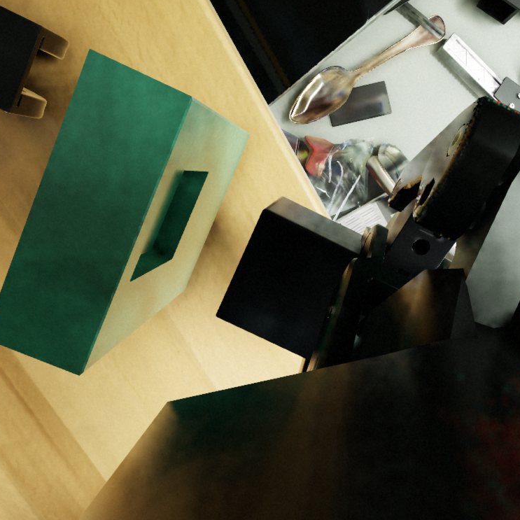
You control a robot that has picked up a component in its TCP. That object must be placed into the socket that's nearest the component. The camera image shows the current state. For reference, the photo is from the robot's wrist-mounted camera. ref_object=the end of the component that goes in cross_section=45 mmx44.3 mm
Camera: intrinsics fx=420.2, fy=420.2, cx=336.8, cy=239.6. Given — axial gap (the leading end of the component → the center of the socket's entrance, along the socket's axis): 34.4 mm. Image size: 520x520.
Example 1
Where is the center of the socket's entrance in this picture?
x=173, y=220
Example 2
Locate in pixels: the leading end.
x=250, y=249
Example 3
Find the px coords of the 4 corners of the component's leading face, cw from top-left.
x=263, y=207, x=280, y=194, x=240, y=280, x=213, y=316
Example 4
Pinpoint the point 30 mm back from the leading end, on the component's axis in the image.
x=317, y=280
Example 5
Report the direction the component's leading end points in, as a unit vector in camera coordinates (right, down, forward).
[-0.90, -0.43, -0.09]
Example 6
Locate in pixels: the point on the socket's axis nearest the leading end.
x=250, y=254
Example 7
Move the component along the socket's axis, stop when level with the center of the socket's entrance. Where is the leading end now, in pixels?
x=169, y=214
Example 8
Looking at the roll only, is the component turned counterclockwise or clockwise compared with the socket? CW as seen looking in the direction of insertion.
counterclockwise
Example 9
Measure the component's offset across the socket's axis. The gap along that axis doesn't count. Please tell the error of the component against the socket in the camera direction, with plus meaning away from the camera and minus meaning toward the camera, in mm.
-9.3 mm
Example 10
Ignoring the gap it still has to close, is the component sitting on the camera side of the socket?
Yes
